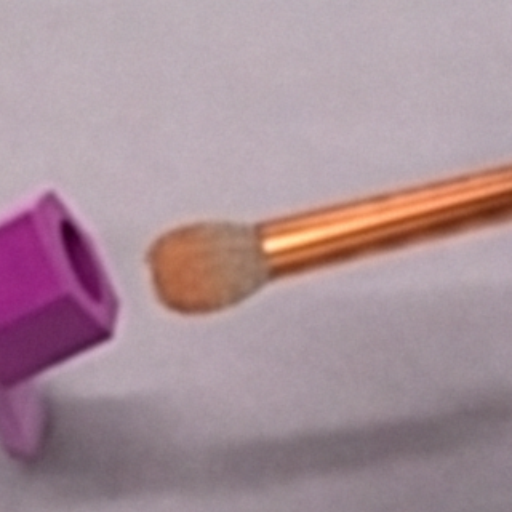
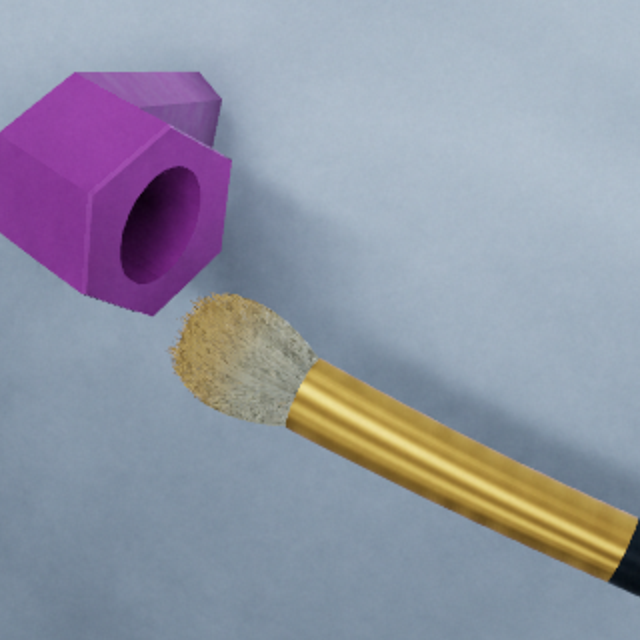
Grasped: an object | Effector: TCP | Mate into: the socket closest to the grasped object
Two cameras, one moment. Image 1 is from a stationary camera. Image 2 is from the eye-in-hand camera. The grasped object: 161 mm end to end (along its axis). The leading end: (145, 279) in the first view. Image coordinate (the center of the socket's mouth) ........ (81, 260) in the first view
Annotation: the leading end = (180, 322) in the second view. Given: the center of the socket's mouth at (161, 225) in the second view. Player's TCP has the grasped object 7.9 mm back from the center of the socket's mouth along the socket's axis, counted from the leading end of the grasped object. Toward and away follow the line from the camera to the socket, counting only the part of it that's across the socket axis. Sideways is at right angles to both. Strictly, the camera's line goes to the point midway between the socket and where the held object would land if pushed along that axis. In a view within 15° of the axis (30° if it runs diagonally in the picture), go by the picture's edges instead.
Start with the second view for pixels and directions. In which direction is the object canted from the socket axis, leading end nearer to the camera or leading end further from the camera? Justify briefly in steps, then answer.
If it were straight, the object would be seen about 52° from end-on
It's seen about 71° from end-on
Its rear end leans 71 - 52 = 19° further from the camera, so its leading end points nearer to the camera
=> nearer
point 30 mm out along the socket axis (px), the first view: (279, 158)
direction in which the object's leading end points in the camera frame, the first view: [-0.97, 0.23, -0.03]
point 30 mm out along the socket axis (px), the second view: (366, 346)
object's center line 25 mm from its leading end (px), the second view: (385, 434)
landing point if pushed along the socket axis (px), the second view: (133, 290)
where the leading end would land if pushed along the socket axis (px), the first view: (92, 305)
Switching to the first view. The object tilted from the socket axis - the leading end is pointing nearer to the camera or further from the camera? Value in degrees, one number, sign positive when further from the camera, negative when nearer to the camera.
-14
